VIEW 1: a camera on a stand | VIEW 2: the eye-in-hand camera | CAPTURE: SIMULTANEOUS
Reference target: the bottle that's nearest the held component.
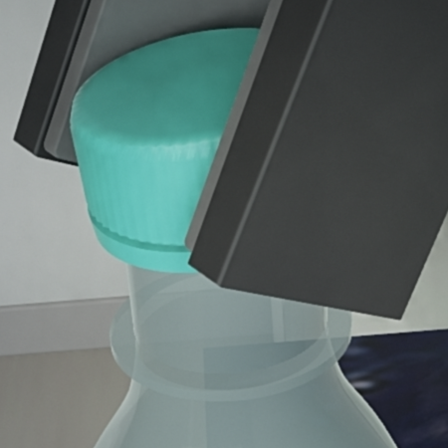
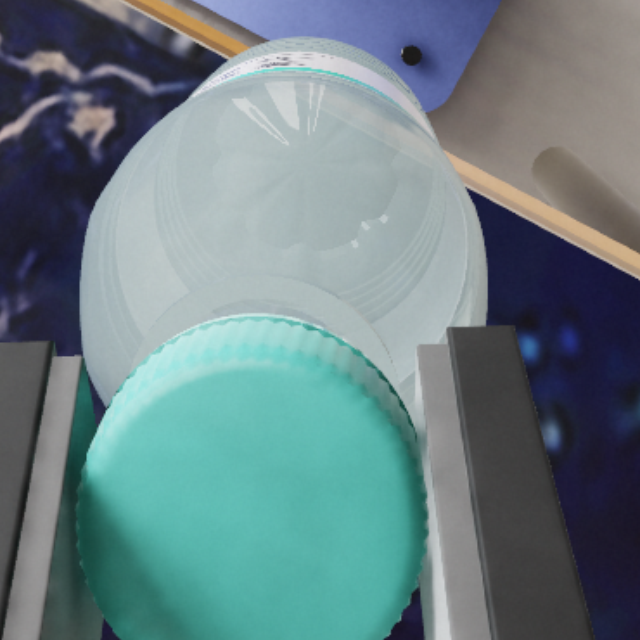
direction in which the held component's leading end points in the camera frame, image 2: [0.02, 0.02, 1.00]
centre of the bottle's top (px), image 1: x=230, y=319
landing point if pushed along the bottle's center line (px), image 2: x=266, y=419
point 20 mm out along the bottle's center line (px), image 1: x=219, y=183
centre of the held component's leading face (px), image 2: x=257, y=476
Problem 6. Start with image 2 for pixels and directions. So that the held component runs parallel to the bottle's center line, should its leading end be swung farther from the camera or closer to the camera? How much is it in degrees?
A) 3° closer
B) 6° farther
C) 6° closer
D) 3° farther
C
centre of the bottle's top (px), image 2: x=261, y=413
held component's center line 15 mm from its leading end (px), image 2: x=251, y=521
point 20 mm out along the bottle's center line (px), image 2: x=250, y=481
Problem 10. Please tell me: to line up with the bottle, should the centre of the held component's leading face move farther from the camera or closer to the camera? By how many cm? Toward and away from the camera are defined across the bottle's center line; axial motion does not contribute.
closer, 0.1 cm
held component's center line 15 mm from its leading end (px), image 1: x=201, y=93
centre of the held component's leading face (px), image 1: x=223, y=200
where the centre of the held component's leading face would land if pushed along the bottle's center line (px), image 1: x=232, y=316
